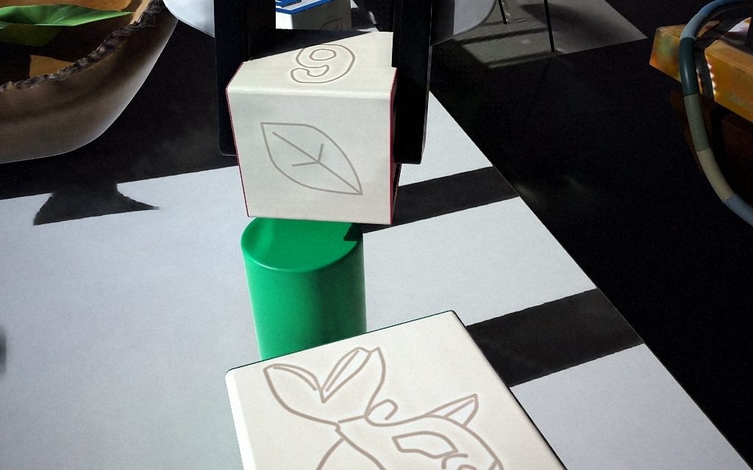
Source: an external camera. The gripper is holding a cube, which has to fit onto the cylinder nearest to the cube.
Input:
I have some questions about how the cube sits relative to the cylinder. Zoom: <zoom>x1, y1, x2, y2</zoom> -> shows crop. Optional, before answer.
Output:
<zoom>170, 0, 490, 320</zoom>
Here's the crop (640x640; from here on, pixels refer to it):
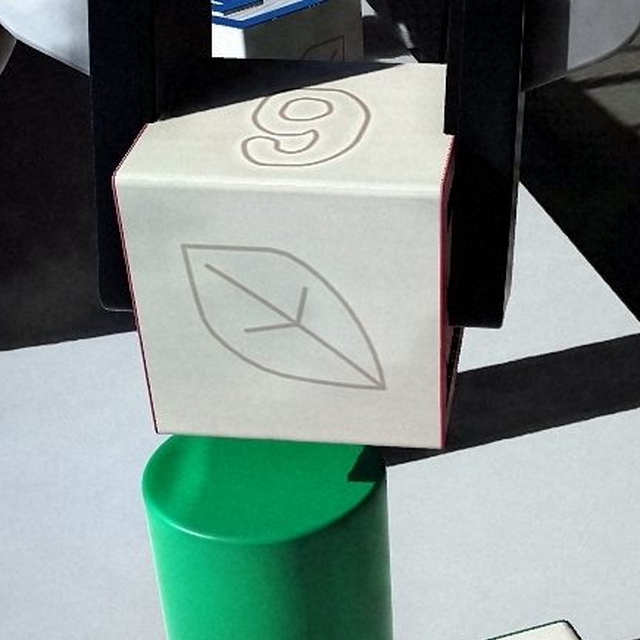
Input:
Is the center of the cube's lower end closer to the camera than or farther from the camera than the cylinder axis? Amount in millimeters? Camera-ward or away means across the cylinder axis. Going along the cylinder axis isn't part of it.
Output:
0.3 mm farther
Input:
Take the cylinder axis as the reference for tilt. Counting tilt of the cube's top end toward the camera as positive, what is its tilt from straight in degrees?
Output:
5°
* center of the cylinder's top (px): [264, 465]
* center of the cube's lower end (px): [322, 366]
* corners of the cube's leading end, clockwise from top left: [218, 292], [469, 304], [446, 454], [155, 437]
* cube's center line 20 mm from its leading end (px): [312, 206]
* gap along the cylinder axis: 12.4 mm
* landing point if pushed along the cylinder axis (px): [329, 458]
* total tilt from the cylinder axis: 5 degrees
